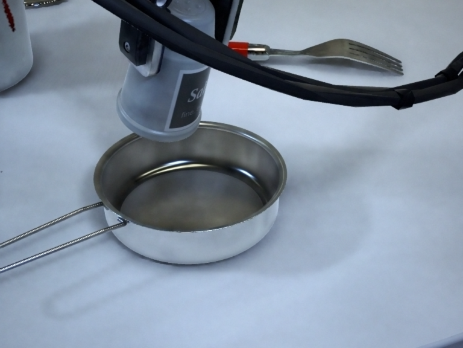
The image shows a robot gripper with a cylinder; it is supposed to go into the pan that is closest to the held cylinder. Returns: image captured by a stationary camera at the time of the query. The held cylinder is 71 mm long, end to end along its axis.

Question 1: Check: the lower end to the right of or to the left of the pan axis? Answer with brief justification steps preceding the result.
Lower end at [158, 112], pan at [190, 170]
Gap along the axis ≈ 15.1 mm
Pushed straight in, it lands at [159, 136]
Its miss has a component of 29.4 px to the left
Scale that way ≈ 1.89 px/mm
Offset = 29.4 / 1.89 = 15.6 mm
=> left
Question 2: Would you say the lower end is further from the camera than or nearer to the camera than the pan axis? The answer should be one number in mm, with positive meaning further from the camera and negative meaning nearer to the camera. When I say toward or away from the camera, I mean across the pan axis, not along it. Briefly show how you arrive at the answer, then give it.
Lower end at [158, 112], pan at [190, 170]
Gap along the axis ≈ 15.1 mm
Pushed straight in, it lands at [159, 136]
Its miss has a component of 35.7 px further from the camera
Scale that way ≈ 1.05 px/mm
Offset = 35.7 / 1.05 = 34.0 mm
=> 34.0
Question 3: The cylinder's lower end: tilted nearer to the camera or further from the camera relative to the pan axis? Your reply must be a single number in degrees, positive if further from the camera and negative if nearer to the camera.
12
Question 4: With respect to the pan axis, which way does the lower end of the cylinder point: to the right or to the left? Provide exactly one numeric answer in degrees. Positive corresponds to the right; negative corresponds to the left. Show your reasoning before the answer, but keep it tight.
Lower end at [158, 112]
50 mm back along its center line: [178, 38]
If it were straight, that would be at [152, 25]
The difference has a component of 24.8 px to the right
At about 2.03 px/mm, that's 24.8 / 2.03 = 12.2 mm
Its rear end leans asin(12.2 / 50) = 14° that way, so its lower end points to the left
=> -14
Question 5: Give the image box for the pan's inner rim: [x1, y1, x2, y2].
[98, 123, 281, 228]
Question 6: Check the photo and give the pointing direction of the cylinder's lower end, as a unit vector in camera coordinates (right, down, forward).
[-0.26, 0.67, 0.70]
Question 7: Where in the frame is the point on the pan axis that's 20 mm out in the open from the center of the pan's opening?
[189, 137]
